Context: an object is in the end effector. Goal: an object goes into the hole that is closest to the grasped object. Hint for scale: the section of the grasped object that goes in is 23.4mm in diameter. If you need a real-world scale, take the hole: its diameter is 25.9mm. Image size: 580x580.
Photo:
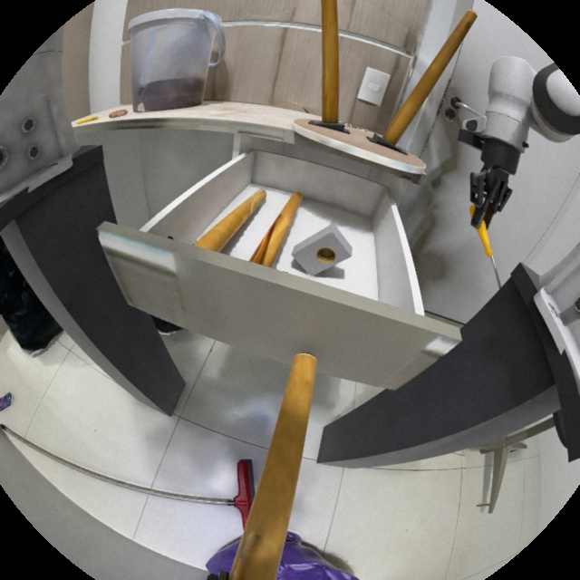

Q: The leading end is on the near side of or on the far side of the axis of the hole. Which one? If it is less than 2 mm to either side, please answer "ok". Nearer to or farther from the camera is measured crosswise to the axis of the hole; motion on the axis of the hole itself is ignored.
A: far side
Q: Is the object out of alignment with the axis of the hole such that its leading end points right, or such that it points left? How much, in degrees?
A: 1.1 degrees left
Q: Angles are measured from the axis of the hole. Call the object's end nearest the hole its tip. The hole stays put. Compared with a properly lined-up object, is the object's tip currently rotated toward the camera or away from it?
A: The tip is rotated 5.7° away from the camera.
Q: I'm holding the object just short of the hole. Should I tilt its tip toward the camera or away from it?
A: Toward the camera.
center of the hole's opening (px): [325, 255]
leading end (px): [306, 355]
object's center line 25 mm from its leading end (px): [302, 377]
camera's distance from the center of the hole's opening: 33.3 cm
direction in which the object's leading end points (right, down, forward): [0.19, -0.63, 0.75]
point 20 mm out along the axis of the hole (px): [324, 264]
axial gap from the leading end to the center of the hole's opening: 148.7 mm
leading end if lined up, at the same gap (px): [307, 349]
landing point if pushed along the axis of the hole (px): [324, 262]
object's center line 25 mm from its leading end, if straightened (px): [301, 378]
